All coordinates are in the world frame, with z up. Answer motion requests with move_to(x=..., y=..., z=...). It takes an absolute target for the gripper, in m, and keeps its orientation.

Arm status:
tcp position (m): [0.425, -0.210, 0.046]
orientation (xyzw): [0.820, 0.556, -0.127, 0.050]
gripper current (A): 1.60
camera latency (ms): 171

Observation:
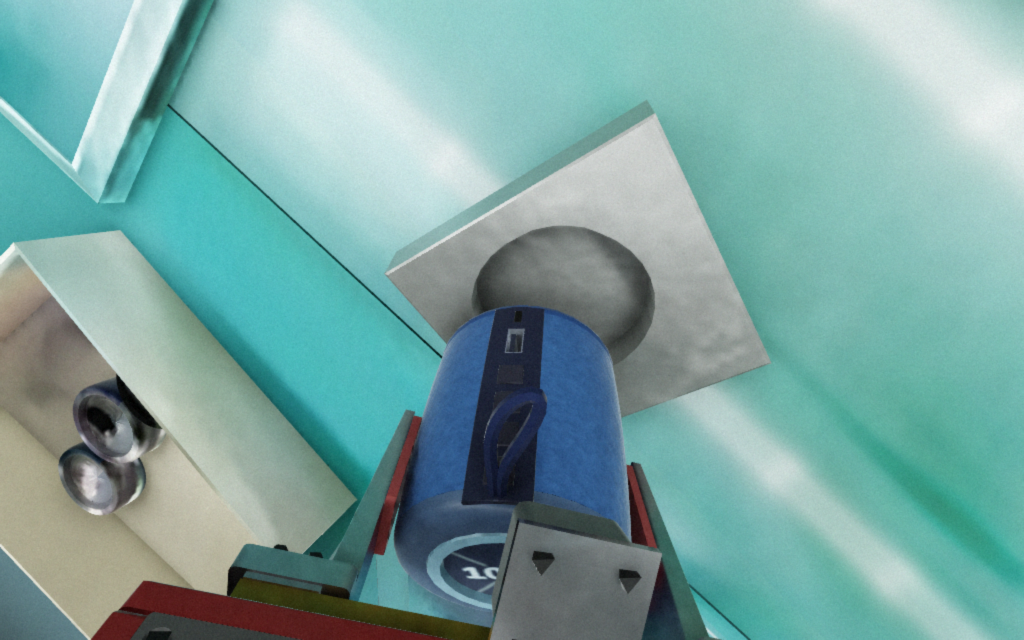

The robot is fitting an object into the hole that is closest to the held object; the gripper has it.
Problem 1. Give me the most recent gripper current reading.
1.60 A
